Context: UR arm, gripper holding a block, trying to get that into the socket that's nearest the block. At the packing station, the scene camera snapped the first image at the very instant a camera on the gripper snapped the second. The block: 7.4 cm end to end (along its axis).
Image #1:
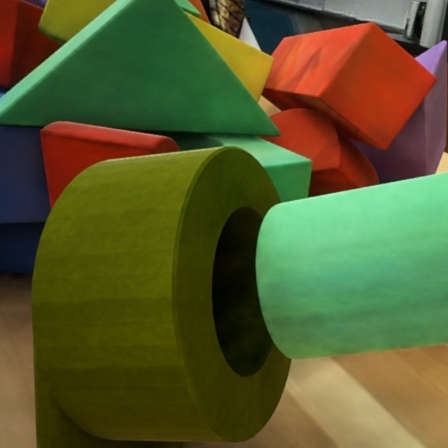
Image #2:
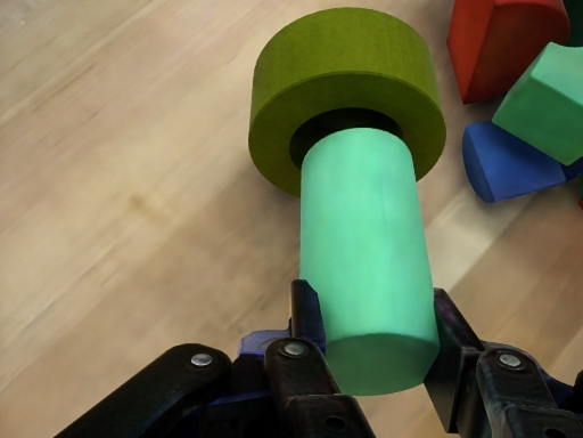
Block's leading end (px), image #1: [287, 280]
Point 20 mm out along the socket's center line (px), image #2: [348, 193]
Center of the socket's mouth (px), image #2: [346, 148]
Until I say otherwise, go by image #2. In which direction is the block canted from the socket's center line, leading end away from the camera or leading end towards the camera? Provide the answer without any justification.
Away
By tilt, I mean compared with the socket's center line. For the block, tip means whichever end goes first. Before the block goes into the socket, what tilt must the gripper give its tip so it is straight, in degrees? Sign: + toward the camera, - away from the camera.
+6°
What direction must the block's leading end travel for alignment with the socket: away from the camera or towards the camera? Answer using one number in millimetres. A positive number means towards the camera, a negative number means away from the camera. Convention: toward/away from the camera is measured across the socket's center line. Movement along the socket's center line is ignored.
0.0
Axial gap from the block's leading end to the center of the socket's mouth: 8.7 mm
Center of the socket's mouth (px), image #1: [249, 289]
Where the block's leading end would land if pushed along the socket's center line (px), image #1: [253, 282]
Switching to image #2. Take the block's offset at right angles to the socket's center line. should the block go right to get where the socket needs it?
no
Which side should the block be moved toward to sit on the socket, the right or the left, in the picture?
left
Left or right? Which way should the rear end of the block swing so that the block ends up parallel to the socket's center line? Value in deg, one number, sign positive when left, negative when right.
1
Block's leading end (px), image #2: [356, 166]
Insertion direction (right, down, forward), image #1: [-0.96, 0.07, 0.25]
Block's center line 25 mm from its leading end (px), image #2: [360, 223]
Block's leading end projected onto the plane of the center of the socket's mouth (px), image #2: [354, 147]
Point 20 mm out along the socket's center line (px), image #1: [330, 285]
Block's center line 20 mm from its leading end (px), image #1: [368, 268]
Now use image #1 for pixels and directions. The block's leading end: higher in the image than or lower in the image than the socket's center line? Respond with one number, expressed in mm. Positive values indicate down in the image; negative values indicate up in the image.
-1.7
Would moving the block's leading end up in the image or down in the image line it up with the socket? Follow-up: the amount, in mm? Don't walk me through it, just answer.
1.7 mm down
